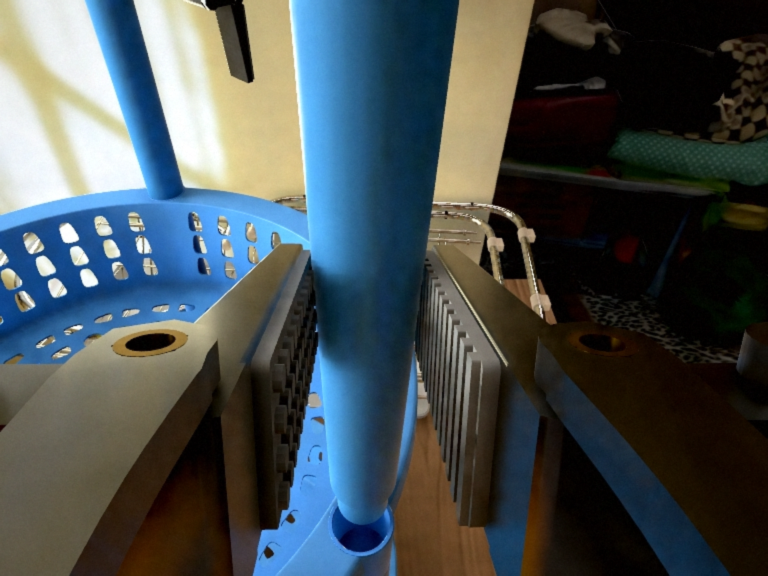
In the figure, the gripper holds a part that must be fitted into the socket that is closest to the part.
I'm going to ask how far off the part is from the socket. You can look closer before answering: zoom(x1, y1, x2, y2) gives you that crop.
zoom(220, 336, 460, 576)
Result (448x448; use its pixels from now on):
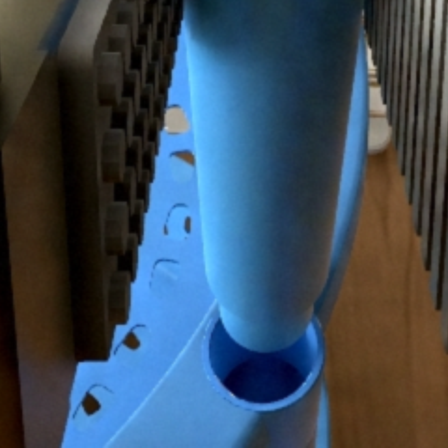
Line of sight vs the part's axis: 22°
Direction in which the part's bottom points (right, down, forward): [-0.04, 0.70, 0.72]
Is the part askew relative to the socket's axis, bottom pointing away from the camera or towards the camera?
Away
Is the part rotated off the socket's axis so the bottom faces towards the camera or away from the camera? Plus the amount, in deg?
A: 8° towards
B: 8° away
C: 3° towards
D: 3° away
D
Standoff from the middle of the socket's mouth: 4.4 mm
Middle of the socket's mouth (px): [263, 347]
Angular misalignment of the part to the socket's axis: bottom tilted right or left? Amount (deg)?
1° left
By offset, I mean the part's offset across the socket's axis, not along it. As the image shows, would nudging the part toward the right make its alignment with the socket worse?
Yes
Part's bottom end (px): [266, 305]
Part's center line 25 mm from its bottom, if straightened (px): [265, 236]
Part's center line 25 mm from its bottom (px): [267, 244]
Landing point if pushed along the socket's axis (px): [266, 316]
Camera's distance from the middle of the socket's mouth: 19.7 cm
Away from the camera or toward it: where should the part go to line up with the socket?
Toward it
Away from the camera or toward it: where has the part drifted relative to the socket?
Away from it
